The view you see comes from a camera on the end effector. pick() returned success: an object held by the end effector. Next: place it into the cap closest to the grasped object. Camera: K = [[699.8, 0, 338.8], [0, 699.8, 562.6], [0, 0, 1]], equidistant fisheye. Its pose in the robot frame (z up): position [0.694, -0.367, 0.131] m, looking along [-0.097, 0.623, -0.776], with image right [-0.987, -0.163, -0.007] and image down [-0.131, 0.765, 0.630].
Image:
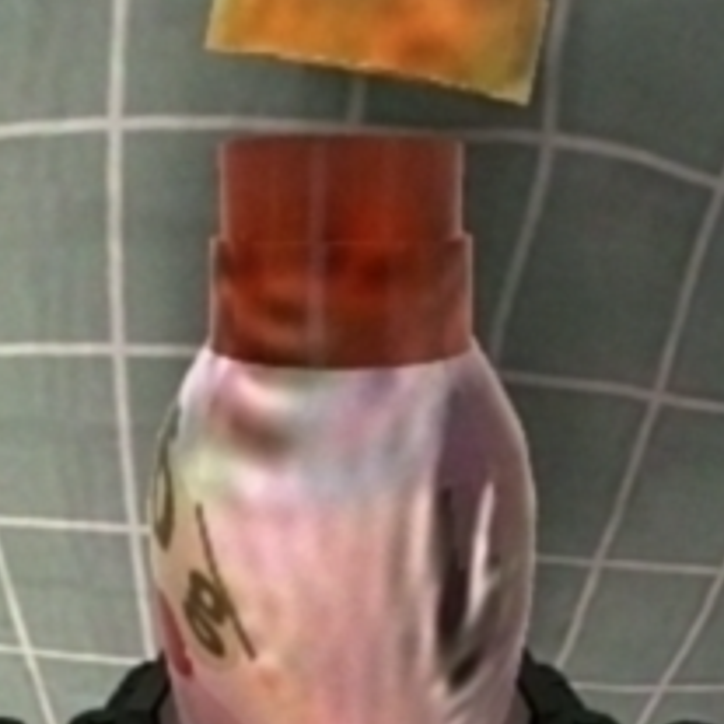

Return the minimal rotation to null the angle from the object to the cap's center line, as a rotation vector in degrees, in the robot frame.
[-8, 0, -10]
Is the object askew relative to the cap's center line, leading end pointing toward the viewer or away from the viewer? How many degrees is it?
8° away
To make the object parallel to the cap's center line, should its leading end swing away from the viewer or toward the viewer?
Toward
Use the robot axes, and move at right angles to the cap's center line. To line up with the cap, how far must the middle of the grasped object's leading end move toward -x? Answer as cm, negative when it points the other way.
+0.17
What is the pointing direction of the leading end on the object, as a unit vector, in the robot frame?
[0.17, -0.98, -0.14]
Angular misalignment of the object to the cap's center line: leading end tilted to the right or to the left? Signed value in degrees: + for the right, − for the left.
-10
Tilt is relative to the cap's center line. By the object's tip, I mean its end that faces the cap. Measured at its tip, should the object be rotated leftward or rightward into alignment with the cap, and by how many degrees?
Rightward, 10°
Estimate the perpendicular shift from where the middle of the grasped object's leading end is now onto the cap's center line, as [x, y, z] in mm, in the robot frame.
[-1.7, 0.0, 6.8]
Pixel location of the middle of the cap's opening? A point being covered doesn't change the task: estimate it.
(367, 68)
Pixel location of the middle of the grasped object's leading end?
(341, 138)
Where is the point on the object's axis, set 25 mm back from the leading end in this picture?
(342, 302)
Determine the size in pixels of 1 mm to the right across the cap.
7.7
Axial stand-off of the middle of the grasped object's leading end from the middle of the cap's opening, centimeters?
1.09 cm
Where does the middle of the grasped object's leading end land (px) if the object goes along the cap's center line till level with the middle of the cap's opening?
(353, 67)
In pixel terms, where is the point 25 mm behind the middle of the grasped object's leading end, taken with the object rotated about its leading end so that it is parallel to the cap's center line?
(314, 295)
